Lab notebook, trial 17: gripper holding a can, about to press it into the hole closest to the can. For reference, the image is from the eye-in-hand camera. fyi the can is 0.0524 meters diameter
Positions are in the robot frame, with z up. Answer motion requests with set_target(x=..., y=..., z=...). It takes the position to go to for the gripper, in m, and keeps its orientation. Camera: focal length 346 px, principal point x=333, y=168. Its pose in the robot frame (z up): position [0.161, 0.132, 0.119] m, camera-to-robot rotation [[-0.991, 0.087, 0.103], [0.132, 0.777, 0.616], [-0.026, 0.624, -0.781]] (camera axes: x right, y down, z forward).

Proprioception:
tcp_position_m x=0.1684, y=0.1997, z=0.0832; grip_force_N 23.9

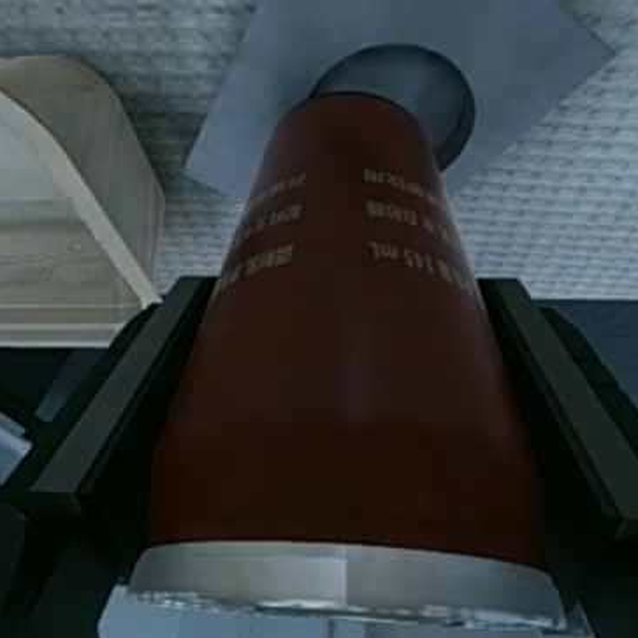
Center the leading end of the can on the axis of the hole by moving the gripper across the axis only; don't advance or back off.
set_target(x=0.1543, y=0.1958, z=0.0832)
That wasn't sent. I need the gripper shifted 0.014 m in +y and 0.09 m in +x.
set_target(x=0.2584, y=0.2137, z=0.0832)
